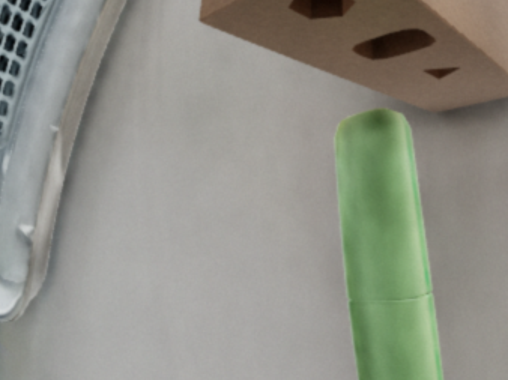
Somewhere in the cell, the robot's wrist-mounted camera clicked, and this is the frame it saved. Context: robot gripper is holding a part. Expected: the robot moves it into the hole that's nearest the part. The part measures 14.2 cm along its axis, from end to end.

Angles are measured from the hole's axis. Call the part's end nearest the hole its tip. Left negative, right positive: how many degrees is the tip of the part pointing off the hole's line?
-1.6°
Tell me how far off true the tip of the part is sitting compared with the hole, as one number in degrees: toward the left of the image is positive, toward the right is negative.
1.6°
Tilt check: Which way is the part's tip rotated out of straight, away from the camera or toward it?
The tip is rotated 2.9° away from the camera.
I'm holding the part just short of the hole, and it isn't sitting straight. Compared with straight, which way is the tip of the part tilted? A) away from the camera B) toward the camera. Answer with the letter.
A
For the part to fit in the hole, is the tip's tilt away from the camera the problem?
Yes
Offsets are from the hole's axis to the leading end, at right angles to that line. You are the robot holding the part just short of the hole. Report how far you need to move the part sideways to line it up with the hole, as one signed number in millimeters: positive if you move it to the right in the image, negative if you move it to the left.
+6.1 mm
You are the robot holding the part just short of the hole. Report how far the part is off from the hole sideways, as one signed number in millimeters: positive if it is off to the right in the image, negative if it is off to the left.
-6.1 mm
